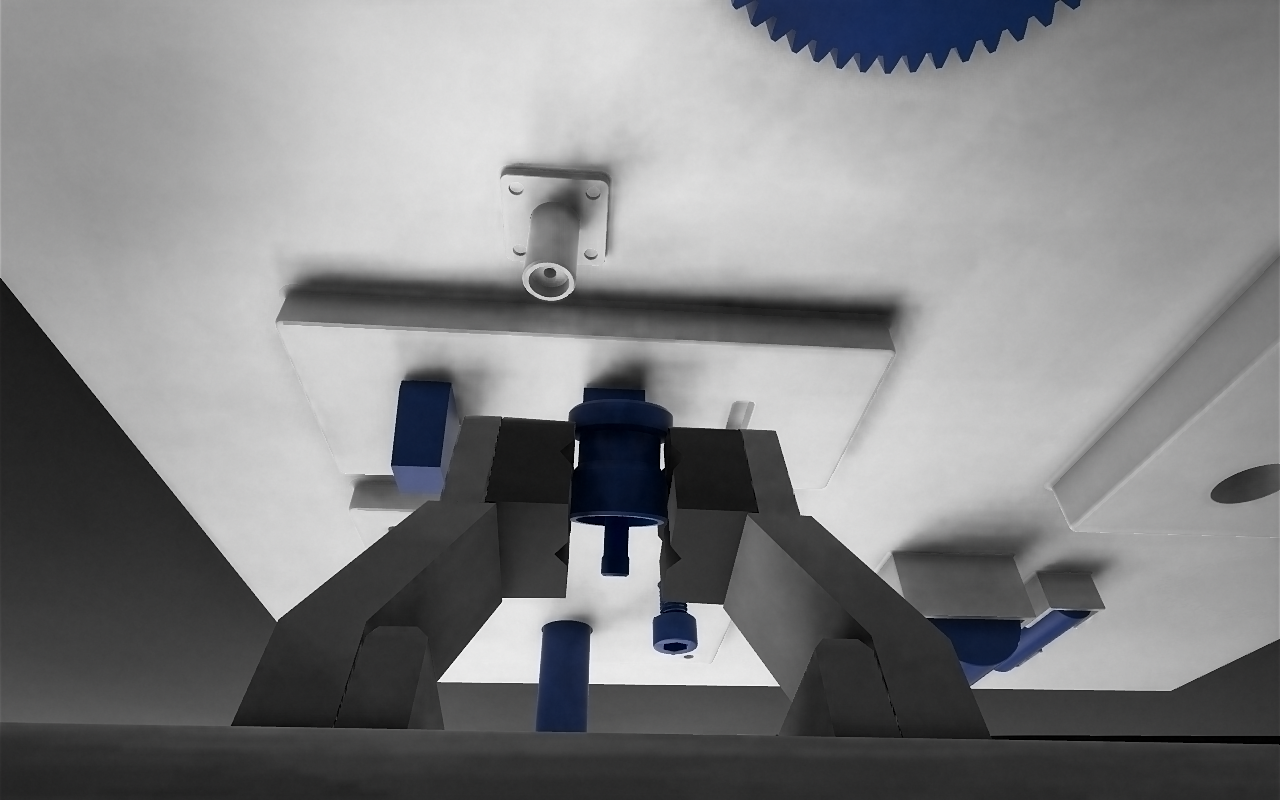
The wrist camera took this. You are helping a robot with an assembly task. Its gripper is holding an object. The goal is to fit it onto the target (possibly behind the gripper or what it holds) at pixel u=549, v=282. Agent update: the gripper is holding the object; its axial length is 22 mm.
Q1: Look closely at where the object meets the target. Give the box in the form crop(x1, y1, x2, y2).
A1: crop(230, 170, 760, 700)
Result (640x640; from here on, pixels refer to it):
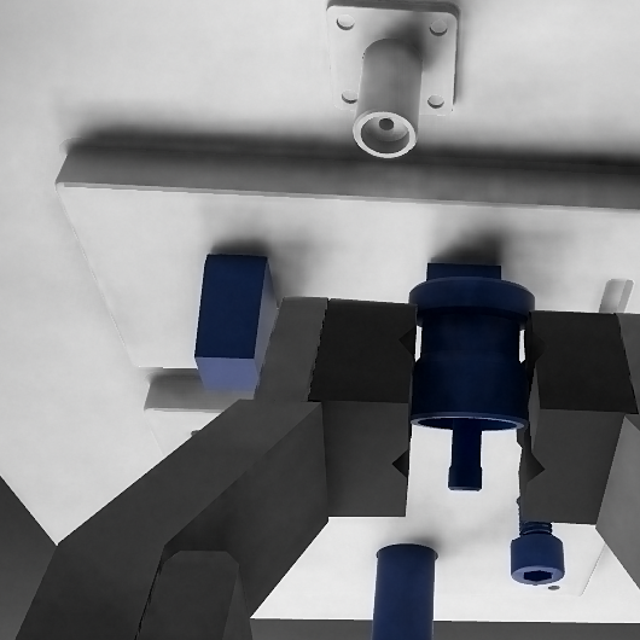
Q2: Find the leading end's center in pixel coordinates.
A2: (472, 293)
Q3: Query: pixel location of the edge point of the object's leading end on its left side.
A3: (409, 290)
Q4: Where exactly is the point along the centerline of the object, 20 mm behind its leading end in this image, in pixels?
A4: (465, 470)
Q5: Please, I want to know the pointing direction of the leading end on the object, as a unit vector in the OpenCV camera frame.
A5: [0.03, -0.96, 0.29]
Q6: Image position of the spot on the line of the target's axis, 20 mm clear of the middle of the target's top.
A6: (373, 252)
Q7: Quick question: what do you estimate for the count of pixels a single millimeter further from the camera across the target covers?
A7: 6.0
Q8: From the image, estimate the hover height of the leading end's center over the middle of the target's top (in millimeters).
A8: 22.4 mm
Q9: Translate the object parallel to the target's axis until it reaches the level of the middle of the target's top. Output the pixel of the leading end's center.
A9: (472, 161)
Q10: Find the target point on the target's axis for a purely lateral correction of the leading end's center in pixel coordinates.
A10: (371, 268)
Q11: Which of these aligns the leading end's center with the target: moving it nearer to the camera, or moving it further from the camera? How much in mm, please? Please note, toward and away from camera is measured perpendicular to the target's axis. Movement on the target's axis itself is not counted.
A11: nearer, 3.6 mm
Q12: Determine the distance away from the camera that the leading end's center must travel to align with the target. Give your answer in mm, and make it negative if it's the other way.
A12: -3.6
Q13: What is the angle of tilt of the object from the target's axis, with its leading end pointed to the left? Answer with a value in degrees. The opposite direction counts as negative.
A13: 0
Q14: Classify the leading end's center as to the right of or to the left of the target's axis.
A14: right
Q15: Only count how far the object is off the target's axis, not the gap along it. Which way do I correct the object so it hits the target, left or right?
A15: left
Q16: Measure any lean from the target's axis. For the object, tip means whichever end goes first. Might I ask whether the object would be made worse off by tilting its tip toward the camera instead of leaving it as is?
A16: Yes
